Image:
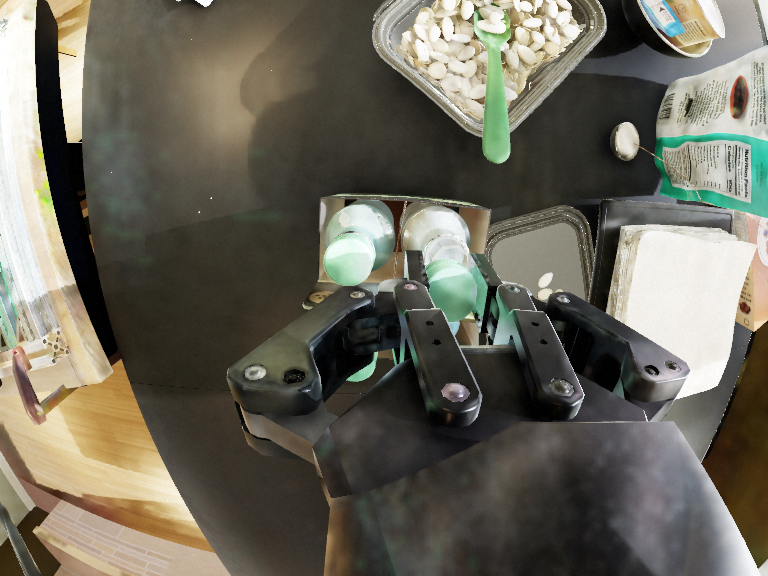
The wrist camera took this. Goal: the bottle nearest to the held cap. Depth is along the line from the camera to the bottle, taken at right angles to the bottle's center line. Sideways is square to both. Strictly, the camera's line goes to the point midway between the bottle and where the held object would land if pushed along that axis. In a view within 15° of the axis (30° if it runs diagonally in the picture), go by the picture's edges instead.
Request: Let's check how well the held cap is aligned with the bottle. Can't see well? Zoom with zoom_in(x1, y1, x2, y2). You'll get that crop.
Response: zoom_in(370, 220, 490, 340)
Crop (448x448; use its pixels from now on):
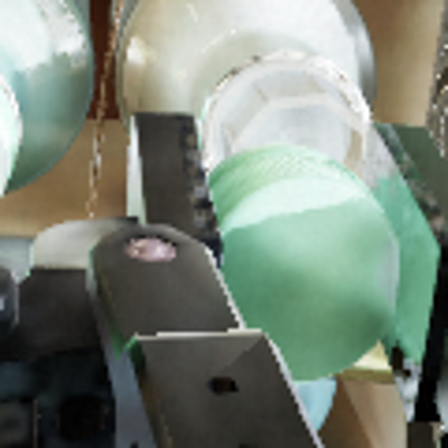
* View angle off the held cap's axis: 18 degrees
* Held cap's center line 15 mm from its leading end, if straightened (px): (291, 277)

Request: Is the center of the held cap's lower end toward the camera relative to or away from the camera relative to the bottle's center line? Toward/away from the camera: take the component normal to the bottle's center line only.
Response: Away

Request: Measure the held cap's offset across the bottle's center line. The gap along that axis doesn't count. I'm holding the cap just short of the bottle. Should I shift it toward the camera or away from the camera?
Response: I should shift it toward the camera.

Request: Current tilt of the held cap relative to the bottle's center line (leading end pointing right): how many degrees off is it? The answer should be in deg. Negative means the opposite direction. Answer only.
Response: -2

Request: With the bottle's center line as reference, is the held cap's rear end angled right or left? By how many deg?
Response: Right, 2 degrees
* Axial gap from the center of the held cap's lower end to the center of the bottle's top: 1.6 cm
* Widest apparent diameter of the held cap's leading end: 196 px
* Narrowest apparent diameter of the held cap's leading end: 186 px
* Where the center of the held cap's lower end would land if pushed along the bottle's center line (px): (258, 205)
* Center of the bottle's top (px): (304, 166)
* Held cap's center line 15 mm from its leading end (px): (294, 274)
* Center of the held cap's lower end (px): (274, 239)
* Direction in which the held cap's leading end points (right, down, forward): [0.00, -0.28, 0.96]
